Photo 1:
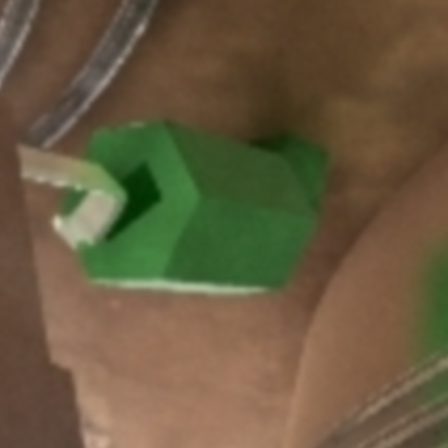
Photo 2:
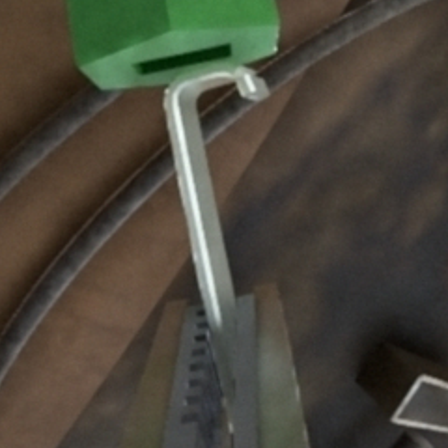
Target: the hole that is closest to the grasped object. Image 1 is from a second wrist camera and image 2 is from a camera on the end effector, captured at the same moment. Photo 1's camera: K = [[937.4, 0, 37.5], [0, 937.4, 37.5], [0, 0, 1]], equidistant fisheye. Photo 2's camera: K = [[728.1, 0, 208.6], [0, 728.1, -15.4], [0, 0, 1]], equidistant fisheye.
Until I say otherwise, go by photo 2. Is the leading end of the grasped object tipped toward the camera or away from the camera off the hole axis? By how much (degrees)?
Toward, 1 degree
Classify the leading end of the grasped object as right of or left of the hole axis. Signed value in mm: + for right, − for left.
4.1
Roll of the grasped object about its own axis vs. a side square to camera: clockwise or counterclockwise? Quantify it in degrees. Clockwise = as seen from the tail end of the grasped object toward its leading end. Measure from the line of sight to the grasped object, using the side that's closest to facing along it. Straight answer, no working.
Counterclockwise, 20 degrees
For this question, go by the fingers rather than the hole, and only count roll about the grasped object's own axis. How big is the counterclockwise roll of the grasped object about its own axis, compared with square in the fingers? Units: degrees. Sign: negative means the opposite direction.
16
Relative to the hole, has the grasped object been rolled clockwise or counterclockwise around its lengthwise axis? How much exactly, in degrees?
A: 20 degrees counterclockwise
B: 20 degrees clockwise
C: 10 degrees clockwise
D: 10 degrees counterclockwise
A
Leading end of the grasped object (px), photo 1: (103, 210)
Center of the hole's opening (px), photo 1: (126, 202)
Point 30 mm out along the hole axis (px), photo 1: (16, 180)
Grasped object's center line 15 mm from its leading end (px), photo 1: (50, 199)
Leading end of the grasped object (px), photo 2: (210, 69)
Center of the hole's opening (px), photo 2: (183, 60)
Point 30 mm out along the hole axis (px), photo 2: (221, 244)
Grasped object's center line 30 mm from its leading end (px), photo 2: (248, 253)
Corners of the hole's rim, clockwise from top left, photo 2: (130, 63), (231, 42), (232, 56), (139, 76)
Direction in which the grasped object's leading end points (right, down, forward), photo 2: [-0.19, -0.93, 0.32]
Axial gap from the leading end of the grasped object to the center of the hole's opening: 2.3 mm
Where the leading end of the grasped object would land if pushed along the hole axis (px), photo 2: (208, 55)
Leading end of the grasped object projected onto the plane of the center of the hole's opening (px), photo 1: (111, 211)
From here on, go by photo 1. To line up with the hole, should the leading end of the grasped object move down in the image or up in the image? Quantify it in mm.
Up, 2.3 mm
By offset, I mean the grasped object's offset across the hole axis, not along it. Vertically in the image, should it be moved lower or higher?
Higher
